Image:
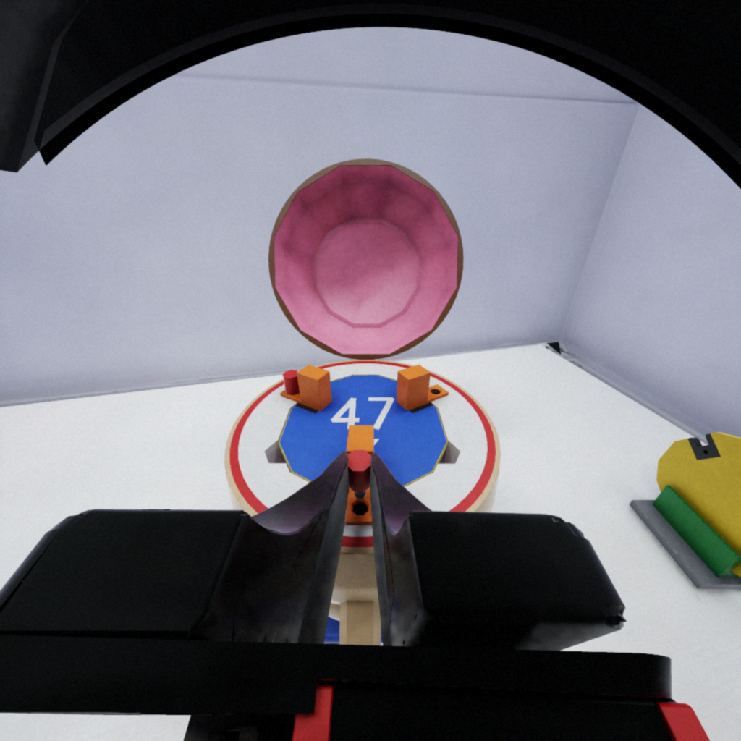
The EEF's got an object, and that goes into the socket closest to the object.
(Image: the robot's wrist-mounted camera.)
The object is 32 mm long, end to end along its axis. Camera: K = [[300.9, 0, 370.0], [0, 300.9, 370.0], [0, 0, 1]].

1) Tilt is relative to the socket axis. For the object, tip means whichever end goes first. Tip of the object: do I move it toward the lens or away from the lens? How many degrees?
Toward the lens, 6°
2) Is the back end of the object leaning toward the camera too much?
Yes
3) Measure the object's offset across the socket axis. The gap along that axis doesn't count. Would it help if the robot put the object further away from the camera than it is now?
No
